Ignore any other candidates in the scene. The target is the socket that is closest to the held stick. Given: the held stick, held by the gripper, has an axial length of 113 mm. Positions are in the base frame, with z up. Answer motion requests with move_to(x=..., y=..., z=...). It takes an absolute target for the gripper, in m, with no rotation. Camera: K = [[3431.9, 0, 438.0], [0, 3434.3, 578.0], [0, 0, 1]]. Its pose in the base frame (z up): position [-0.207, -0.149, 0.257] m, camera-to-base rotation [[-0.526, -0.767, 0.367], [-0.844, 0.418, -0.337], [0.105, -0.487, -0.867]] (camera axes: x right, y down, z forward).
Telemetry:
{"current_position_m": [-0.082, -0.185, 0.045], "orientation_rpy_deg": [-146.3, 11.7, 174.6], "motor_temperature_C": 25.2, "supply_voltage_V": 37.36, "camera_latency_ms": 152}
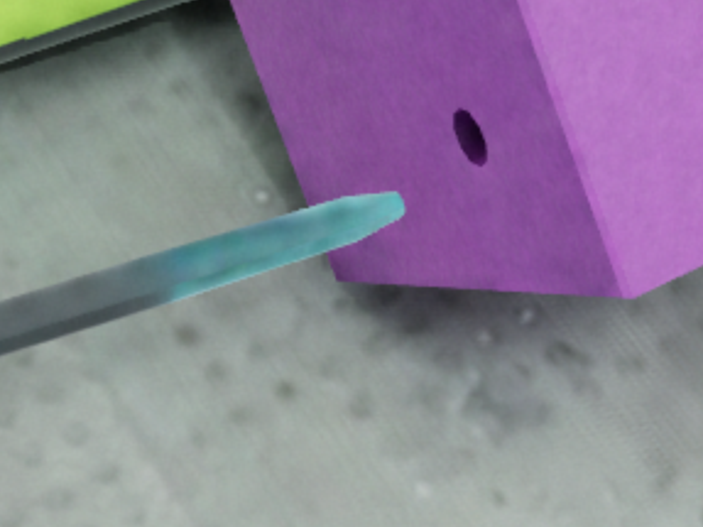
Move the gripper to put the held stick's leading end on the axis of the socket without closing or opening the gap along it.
move_to(x=-0.077, y=-0.185, z=0.041)
